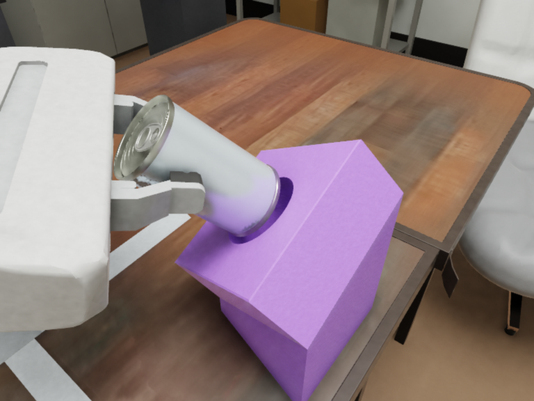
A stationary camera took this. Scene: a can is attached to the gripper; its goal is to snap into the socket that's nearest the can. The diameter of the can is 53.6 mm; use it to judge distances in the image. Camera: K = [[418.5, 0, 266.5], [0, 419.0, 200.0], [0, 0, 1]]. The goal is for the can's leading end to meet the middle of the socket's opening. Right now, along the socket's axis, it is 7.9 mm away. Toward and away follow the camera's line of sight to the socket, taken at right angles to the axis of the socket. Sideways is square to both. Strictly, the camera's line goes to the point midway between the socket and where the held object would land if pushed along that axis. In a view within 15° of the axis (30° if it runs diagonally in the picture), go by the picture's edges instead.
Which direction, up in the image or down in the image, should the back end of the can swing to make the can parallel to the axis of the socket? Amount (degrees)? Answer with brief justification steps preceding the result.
Leading end at (251, 200)
50 mm back along its center line: (194, 167)
If it were straight, that would be at (199, 150)
The difference has a component of 15.8 px down in the image
At about 1.61 px/mm, that's 15.8 / 1.61 = 9.8 mm
Its back end leans asin(9.8 / 50) = 11° that way, so its leading end points up in the image
Answer: Up, 11 degrees
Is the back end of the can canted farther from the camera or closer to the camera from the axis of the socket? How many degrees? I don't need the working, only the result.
Closer, 13 degrees
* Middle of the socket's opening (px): (259, 209)
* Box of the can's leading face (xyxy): [225, 165, 281, 237]
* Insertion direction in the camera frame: [0.65, 0.64, 0.42]
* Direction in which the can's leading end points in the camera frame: [0.68, 0.40, 0.61]
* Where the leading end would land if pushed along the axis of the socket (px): (259, 207)
